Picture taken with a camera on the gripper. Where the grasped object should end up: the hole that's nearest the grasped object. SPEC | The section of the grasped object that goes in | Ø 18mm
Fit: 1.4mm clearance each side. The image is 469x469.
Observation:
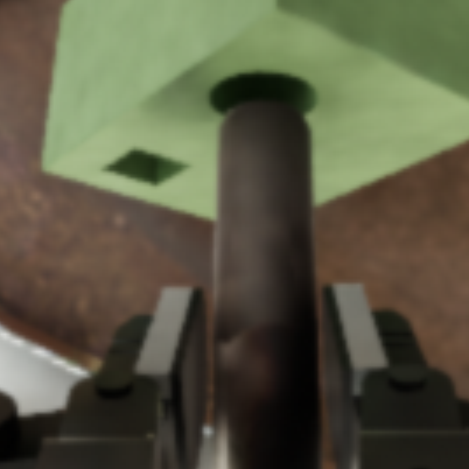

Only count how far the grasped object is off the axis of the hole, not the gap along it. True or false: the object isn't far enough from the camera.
False
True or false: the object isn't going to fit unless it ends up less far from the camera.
True
